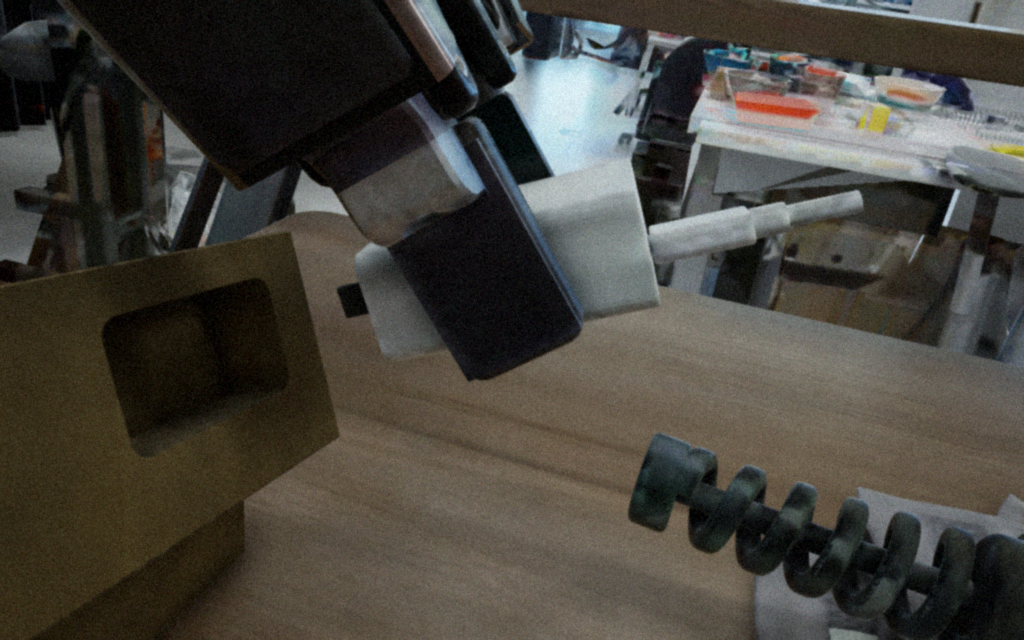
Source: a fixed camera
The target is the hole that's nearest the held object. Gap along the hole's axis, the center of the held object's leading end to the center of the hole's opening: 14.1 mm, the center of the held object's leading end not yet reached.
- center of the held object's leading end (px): (352, 292)
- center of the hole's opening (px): (208, 358)
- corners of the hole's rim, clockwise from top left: (95, 320), (265, 274), (293, 386), (136, 464)
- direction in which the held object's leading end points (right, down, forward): [-0.96, 0.21, 0.19]
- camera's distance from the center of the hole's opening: 14.5 cm
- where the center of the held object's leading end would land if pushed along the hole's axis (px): (291, 302)
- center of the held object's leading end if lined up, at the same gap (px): (277, 348)
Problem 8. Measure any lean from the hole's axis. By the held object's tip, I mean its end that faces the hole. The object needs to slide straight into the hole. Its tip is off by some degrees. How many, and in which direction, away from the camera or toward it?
10 degrees, toward the camera.
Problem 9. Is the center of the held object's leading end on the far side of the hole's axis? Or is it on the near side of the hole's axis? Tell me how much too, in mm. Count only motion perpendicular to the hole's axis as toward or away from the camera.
24.9 mm to the far side
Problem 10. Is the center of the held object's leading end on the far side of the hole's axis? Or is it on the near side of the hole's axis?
far side
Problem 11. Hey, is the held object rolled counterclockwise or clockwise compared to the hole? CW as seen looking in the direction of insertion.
counterclockwise
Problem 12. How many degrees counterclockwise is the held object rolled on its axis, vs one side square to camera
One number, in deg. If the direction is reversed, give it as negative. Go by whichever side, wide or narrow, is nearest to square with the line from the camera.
13
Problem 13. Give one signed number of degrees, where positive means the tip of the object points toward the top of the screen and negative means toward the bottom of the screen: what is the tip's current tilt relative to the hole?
-4
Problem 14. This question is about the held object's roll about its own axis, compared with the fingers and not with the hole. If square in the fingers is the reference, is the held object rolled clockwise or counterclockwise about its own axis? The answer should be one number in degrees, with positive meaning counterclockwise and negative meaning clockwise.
-1
